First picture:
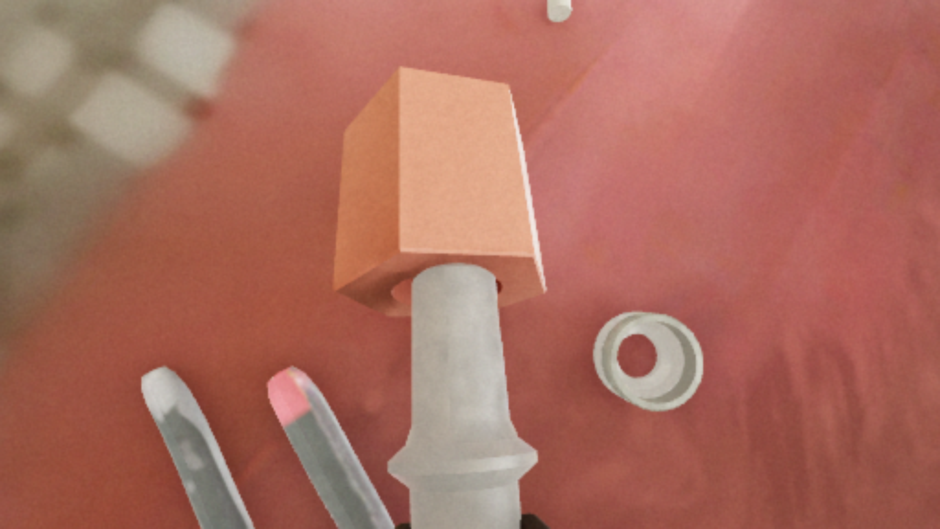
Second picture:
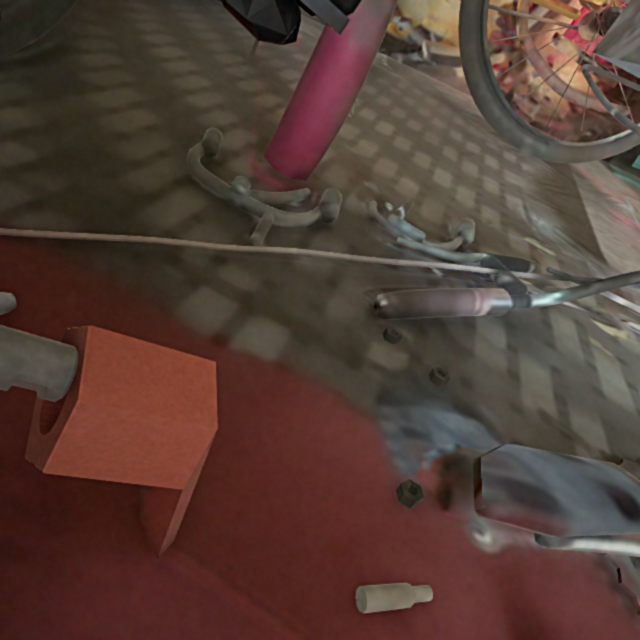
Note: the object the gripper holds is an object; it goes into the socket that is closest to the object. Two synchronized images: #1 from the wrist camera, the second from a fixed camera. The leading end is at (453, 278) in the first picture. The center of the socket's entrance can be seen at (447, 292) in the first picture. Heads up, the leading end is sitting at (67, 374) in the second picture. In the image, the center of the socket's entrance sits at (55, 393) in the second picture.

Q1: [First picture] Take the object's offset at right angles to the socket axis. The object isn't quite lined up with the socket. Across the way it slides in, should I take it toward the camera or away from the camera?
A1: away
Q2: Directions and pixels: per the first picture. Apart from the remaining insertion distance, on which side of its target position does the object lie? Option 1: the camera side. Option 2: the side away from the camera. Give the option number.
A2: 1
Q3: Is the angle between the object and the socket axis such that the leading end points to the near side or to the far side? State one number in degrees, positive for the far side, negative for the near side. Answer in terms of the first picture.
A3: 1.6
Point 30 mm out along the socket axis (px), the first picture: (455, 440)
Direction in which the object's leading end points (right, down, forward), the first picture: [-0.07, -0.91, 0.41]
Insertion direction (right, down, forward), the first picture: [-0.07, -0.92, 0.38]
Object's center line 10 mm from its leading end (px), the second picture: (30, 364)
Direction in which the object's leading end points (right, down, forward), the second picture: [0.73, 0.32, 0.60]
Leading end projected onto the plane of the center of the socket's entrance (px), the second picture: (69, 375)
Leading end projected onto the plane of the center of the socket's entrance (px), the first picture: (453, 275)
